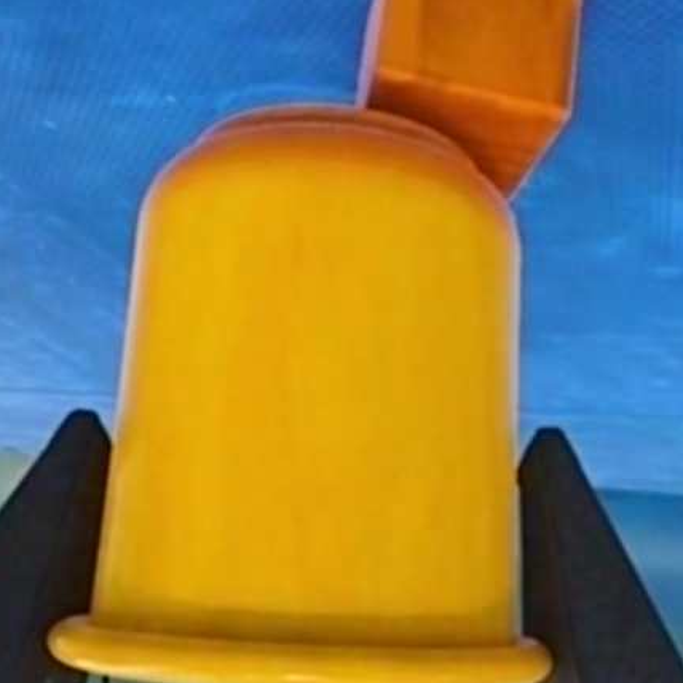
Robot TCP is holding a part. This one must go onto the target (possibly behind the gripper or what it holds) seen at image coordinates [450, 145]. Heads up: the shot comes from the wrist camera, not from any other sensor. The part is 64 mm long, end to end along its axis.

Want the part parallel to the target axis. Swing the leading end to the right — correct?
Yes
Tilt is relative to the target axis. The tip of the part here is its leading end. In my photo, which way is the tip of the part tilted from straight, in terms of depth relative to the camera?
Toward the camera
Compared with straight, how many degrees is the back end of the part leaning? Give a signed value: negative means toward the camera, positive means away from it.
+4°
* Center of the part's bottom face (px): (336, 177)
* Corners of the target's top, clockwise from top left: (372, 69), (574, 115), (511, 205), (344, 170)
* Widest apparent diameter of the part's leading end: 288 px
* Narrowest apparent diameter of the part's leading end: 127 px
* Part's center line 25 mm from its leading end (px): (325, 358)
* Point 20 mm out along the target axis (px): (433, 281)
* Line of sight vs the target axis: 59 deg
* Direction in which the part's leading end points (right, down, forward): [0.05, -0.99, 0.14]
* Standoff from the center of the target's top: 7.1 mm
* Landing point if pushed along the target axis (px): (343, 129)
